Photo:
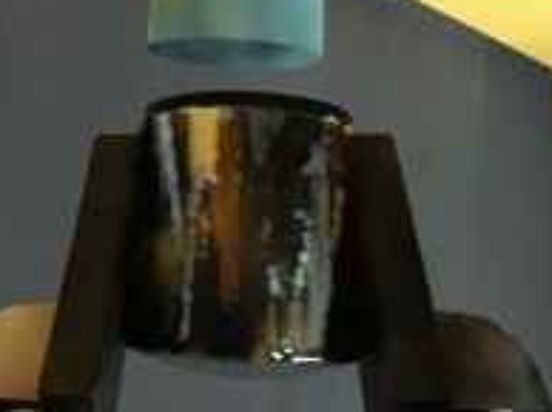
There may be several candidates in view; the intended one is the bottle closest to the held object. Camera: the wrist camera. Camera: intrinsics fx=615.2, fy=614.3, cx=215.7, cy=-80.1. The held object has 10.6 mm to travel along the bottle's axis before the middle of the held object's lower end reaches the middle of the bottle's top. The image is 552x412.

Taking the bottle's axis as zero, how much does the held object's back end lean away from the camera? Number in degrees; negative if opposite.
-10
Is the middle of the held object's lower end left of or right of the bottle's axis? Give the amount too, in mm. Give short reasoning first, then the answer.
Leading end at [246, 117], bottle at [233, 56]
Gap along the axis ≈ 10.6 mm
Pushed straight on, it lands at [248, 56]
Its miss has a component of 15.2 px right
Scale that way ≈ 5.5 px/mm
Offset = 15.2 / 5.5 = 2.8 mm
Final answer: right, 2.8 mm
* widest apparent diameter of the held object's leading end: 209 px
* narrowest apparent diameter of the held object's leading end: 52 px
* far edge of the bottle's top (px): [234, 68]
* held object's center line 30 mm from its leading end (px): [240, 321]
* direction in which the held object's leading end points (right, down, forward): [0.06, -0.85, 0.52]
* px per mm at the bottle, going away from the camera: 0.8
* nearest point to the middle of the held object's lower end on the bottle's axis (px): [231, 117]
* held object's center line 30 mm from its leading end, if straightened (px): [240, 316]
